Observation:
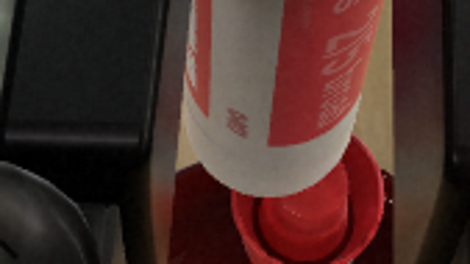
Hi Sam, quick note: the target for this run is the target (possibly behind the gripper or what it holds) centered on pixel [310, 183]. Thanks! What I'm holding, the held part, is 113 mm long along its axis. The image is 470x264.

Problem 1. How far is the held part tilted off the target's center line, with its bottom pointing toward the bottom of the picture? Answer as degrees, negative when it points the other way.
3
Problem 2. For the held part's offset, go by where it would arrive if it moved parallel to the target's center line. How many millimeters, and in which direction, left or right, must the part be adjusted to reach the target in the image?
5 mm, right
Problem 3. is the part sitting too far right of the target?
no
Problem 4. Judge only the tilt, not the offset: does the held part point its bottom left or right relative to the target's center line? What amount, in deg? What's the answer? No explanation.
1 deg left
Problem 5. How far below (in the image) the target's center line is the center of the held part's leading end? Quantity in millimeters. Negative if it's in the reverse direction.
-3
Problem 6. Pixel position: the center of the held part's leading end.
(268, 118)
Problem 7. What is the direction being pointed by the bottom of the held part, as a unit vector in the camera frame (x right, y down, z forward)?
[-0.09, 0.47, 0.88]
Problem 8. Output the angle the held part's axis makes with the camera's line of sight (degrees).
19
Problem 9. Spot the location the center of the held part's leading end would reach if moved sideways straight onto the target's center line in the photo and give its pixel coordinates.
(318, 147)
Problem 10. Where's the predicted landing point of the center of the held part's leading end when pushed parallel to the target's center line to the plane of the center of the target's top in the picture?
(265, 156)
